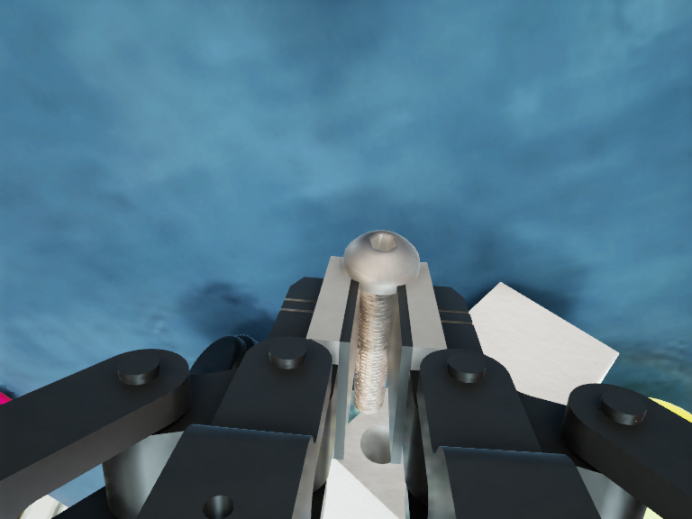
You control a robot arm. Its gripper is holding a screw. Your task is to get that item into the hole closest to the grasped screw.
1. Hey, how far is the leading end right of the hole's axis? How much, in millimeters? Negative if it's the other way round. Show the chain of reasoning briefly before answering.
Leading end at [368, 402], hole at [381, 444]
Gap along the axis ≈ 23.8 mm
Pushed straight in, it lands at [363, 447]
Its miss has a component of 17.1 px left
Scale that way ≈ 3.51 px/mm
Offset = 17.1 / 3.51 = 4.9 mm
=> -4.9
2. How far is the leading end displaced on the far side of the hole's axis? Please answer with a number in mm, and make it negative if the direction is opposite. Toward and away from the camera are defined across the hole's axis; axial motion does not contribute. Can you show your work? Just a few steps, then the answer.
Leading end at [368, 402], hole at [381, 444]
Gap along the axis ≈ 23.8 mm
Pushed straight in, it lands at [363, 447]
Its miss has a component of 6.7 px closer to the camera
Scale that way ≈ 3.26 px/mm
Offset = 6.7 / 3.26 = 2.1 mm
=> -2.1
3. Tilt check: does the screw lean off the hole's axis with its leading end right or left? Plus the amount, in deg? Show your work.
Leading end at [368, 402]
50 mm back along its center line: [381, 260]
If it were straight, that would be at [383, 261]
The difference has a component of 2.4 px left
At about 5.23 px/mm, that's 2.4 / 5.23 = 0.5 mm
Its back end leans asin(0.5 / 50) = 1° that way, so its leading end points right
=> Right, 1°
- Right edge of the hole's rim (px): [401, 447]
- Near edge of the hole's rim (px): [378, 463]
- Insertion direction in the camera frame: [-0.03, 0.72, 0.69]
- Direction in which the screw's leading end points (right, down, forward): [-0.02, 0.73, 0.69]
